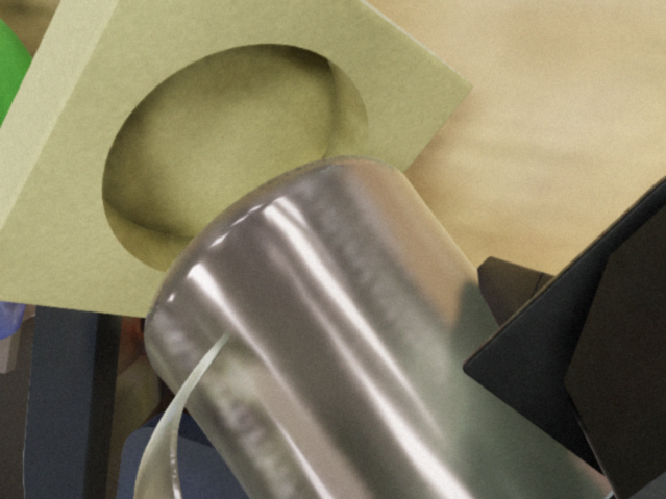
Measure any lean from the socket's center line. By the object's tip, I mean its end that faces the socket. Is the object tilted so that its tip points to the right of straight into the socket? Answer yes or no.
no

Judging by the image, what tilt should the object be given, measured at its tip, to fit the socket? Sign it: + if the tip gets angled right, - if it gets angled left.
6°

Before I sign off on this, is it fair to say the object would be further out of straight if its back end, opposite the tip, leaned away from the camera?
Yes

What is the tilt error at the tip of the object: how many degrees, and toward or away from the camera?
13° toward the camera

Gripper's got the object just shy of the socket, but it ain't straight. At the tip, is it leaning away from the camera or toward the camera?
Toward

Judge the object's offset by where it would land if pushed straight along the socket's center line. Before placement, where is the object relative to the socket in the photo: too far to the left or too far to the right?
It's too far to the left.
